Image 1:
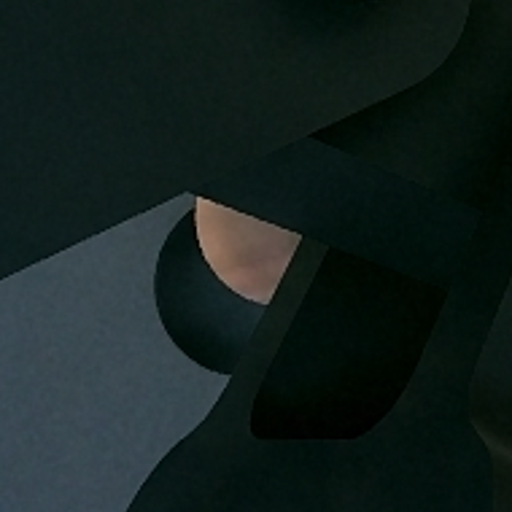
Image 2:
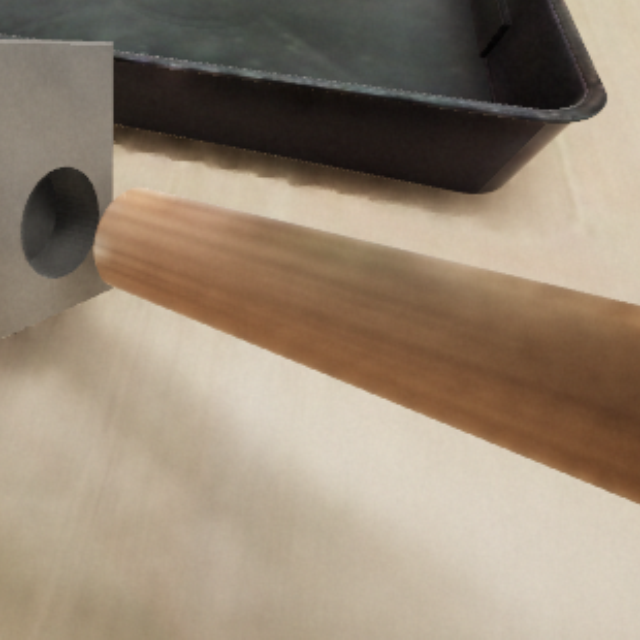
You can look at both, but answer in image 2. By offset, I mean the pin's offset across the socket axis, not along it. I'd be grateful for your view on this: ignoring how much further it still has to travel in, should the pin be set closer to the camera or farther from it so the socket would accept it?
closer
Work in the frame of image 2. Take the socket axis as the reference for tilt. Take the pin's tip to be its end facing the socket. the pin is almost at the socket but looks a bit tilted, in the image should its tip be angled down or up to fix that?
its tip should be angled down.
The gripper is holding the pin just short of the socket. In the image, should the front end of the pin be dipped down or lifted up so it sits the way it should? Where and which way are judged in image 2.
down
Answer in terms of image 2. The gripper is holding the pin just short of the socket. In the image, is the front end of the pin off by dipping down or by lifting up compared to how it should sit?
up
